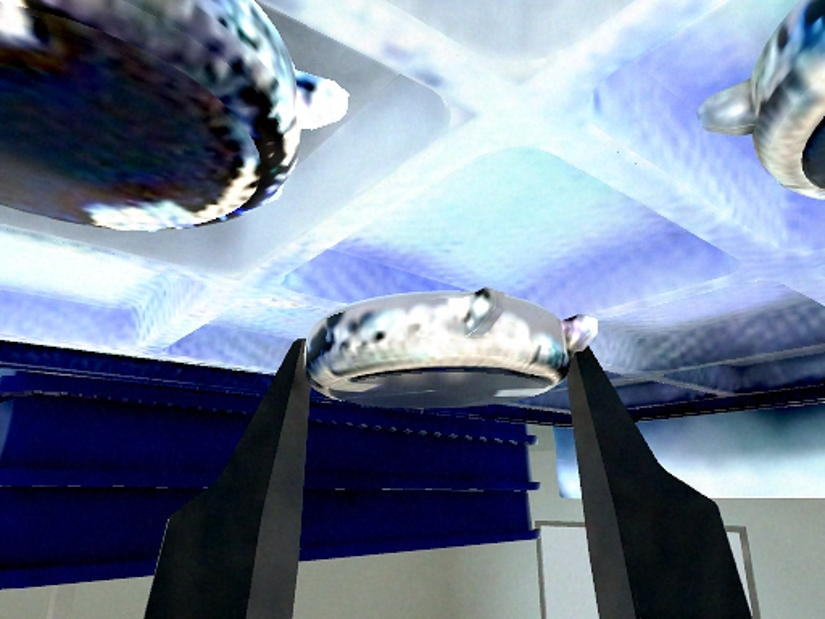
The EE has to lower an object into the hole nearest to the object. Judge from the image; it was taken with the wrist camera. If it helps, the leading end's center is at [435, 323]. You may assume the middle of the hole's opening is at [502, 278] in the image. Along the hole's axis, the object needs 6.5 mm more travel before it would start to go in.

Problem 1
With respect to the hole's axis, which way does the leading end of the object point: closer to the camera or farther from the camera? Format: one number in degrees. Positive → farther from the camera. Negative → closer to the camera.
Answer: 0
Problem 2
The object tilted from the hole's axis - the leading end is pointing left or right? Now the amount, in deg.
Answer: Left, 1°
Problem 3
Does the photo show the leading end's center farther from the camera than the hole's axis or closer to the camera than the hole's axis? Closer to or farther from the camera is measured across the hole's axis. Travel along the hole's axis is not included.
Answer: Farther
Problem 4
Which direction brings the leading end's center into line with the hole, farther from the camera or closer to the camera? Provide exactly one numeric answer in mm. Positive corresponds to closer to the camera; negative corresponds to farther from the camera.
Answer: +4
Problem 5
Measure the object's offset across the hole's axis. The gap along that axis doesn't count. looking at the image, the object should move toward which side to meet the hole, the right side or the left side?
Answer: the right side
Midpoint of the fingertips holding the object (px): [435, 339]
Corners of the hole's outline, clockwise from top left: [264, 286], [517, 136], [757, 269], [496, 340]
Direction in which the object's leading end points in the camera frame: [-0.02, -0.95, 0.31]
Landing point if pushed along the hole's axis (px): [434, 288]
